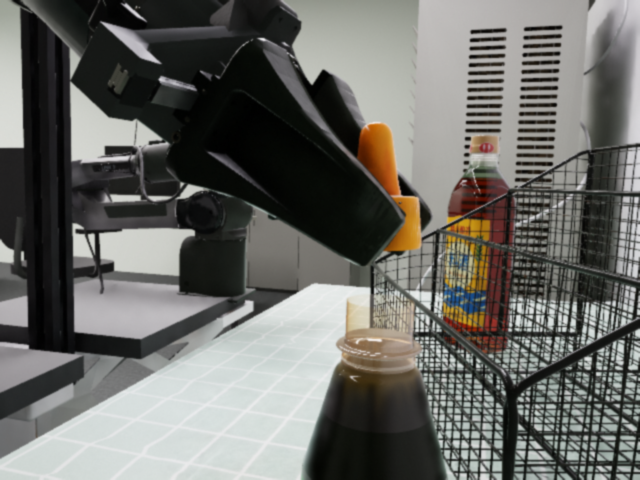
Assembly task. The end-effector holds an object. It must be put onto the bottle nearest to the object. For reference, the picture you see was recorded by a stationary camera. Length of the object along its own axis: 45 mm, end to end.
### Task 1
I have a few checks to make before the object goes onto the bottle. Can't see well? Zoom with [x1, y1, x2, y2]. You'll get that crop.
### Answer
[180, 40, 550, 410]
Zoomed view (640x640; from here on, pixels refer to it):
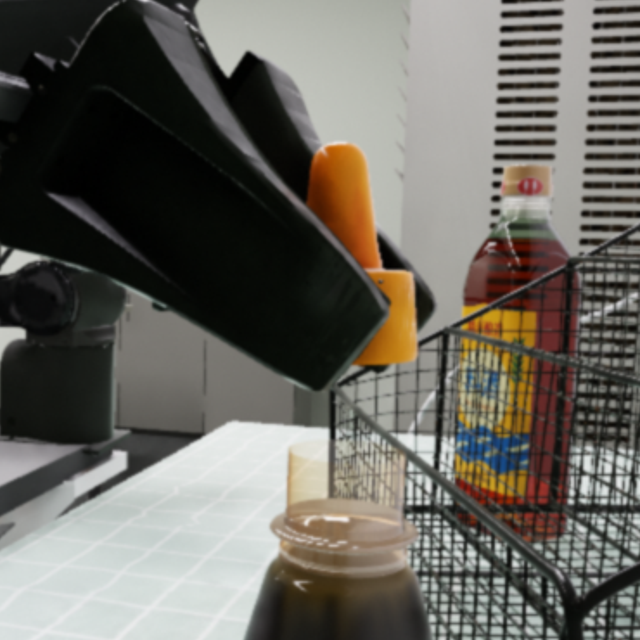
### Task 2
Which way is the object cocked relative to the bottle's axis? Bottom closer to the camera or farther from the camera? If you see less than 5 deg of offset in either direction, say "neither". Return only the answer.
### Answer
neither
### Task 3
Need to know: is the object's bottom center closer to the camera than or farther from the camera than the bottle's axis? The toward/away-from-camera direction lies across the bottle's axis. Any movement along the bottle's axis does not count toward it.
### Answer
closer
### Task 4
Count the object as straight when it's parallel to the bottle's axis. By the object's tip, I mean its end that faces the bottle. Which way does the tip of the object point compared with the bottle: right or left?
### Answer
Right
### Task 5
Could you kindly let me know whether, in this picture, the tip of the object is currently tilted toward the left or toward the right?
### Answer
The tip is tilted toward the right.
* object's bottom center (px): (340, 359)
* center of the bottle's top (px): (344, 513)
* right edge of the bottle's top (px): (405, 517)
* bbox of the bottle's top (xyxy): [284, 498, 405, 531]
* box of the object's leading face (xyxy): [265, 353, 417, 365]
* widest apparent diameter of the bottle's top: 120 px
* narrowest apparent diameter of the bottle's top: 32 px
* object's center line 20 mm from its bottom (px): (340, 262)
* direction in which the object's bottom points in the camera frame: [0.01, 1.00, 0.06]
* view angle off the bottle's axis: 75 deg
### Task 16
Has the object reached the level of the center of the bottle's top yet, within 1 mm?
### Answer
no
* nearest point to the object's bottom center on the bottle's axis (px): (350, 357)
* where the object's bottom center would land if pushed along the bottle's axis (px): (334, 519)
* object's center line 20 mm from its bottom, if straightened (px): (344, 262)
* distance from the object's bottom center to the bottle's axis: 5.4 mm
